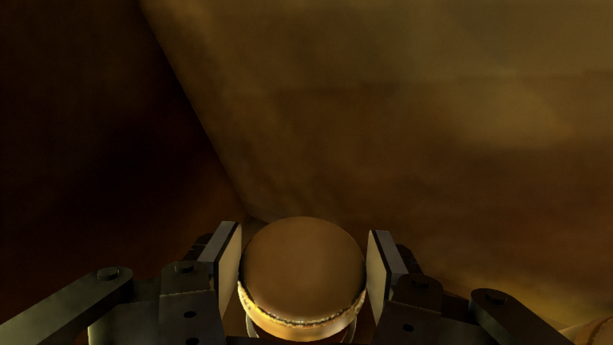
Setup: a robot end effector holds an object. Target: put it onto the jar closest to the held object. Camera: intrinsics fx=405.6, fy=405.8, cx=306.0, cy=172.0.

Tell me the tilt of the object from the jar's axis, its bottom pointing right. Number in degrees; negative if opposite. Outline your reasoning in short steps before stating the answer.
Bottom at (302, 279)
10 mm back along its center line: (303, 265)
If it were straight, that would be at (302, 271)
The difference has a component of 0.8 px right
At about 2.61 px/mm, that's 0.8 / 2.61 = 0.3 mm
Its tail end leans asin(0.3 / 10) = 2° that way, so its bottom points left
Answer: -2
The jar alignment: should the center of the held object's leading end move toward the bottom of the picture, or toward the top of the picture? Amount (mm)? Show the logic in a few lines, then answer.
Bottom at (302, 279), jar at (301, 302)
Gap along the axis ≈ 9.7 mm
Pushed straight on, it lands at (302, 285)
Its miss has a component of 16.6 px toward the top of the picture
Scale that way ≈ 2.42 px/mm
Offset = 16.6 / 2.42 = 6.9 mm
Answer: Down, 6.9 mm
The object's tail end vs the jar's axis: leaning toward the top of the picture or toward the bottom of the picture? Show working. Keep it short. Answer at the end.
Bottom at (302, 279)
10 mm back along its center line: (303, 265)
If it were straight, that would be at (302, 271)
The difference has a component of 6.8 px toward the top of the picture
At about 2.57 px/mm, that's 6.8 / 2.57 = 2.6 mm
Its tail end leans asin(2.6 / 10) = 15° that way, so its bottom points toward the bottom of the picture
Answer: Up
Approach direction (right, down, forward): [-0.01, 0.51, 0.86]
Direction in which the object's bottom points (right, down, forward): [-0.04, 0.72, 0.69]
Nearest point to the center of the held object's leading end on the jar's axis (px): (301, 296)
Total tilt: 16°
